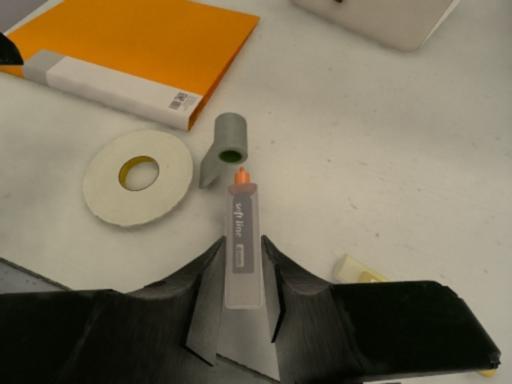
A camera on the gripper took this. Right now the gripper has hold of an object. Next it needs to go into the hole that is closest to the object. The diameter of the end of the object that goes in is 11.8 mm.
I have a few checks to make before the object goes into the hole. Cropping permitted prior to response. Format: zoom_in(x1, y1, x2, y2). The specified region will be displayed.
zoom_in(190, 120, 290, 220)
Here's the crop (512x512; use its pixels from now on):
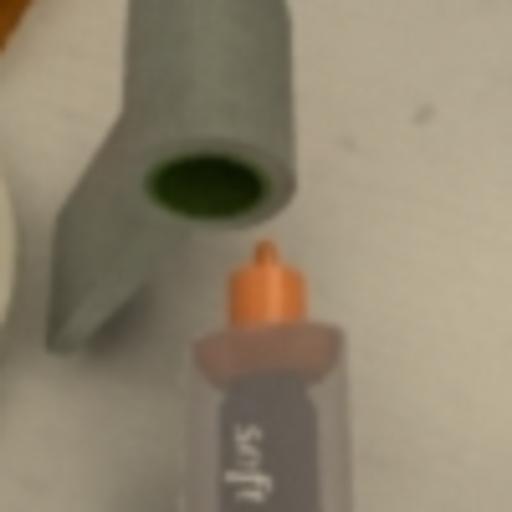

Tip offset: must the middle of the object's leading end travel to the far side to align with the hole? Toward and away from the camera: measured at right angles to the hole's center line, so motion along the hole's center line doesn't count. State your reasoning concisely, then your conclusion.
Leading end at (266, 241), hole at (208, 188)
Gap along the axis ≈ 4.6 mm
Pushed straight in, it lands at (265, 216)
Its miss has a component of 27.3 px to the far side
Scale that way ≈ 3.48 px/mm
Offset = 27.3 / 3.48 = 7.8 mm
Answer: No

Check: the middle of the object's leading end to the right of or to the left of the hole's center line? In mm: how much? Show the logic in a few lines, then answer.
Leading end at (266, 241), hole at (208, 188)
Gap along the axis ≈ 4.6 mm
Pushed straight in, it lands at (265, 216)
Its miss has a component of 56.8 px right
Scale that way ≈ 6.52 px/mm
Offset = 56.8 / 6.52 = 8.7 mm
Answer: Right, 8.7 mm

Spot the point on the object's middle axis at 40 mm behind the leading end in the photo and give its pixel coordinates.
(270, 492)

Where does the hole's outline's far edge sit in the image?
(210, 216)

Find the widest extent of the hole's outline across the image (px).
108 px

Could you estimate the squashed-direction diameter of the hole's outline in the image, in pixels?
59 px

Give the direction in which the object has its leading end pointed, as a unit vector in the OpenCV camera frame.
[-0.04, -0.94, 0.35]

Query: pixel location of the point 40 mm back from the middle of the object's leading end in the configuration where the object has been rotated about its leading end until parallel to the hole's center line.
(271, 489)
